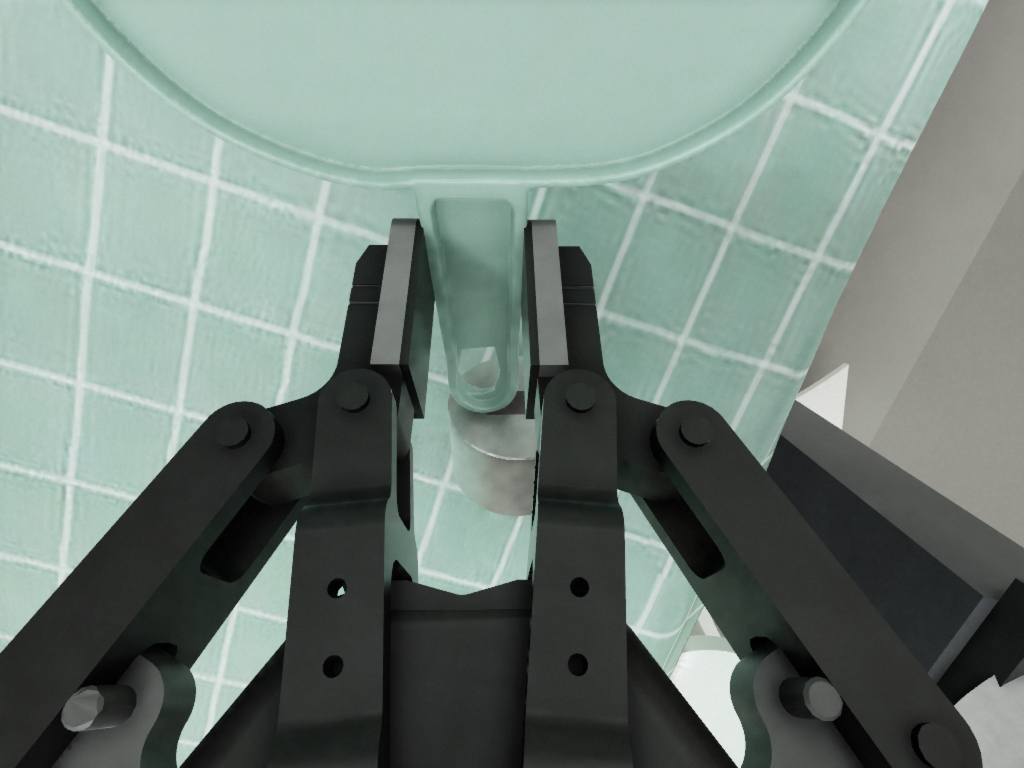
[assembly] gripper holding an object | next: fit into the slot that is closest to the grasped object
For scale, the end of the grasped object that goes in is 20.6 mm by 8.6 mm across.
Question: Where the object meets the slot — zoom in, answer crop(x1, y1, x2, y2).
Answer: crop(290, 200, 560, 470)
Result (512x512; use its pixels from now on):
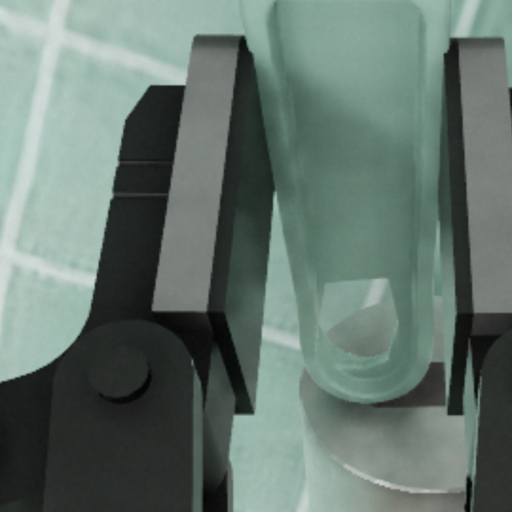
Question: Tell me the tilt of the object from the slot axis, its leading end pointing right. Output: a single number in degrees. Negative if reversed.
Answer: 1
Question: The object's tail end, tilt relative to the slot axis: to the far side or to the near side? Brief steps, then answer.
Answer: Leading end at (368,385)
50 mm back along its center line: (355,164)
If it were straight, that would be at (364,127)
The difference has a component of 34.2 px to the near side
At about 4.53 px/mm, that's 34.2 / 4.53 = 7.5 mm
Its tail end leans asin(7.5 / 50) = 9° that way, so its leading end points to the far side
=> near side
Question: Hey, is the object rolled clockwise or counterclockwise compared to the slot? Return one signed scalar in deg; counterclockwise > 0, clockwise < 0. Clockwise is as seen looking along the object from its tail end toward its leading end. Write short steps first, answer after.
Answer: Across its leading end, its midline runs from (339,385) to (397,385)
Matched to the slot, that would run from (339,386) to (397,384)
So it's rolled about 1° clockwise
=> -1
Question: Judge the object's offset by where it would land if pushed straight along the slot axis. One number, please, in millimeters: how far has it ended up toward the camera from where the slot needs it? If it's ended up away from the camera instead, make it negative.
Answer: +1.0 mm
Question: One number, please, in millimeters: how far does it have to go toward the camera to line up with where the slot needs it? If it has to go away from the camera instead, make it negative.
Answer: -1.0 mm
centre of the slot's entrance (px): (431,384)
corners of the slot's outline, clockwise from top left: (366,363), (494,361), (500,405), (366,407)
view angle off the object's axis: 34°
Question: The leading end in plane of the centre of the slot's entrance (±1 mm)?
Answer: yes
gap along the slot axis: 0.5 mm
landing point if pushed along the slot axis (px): (368,387)
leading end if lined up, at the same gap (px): (431,381)
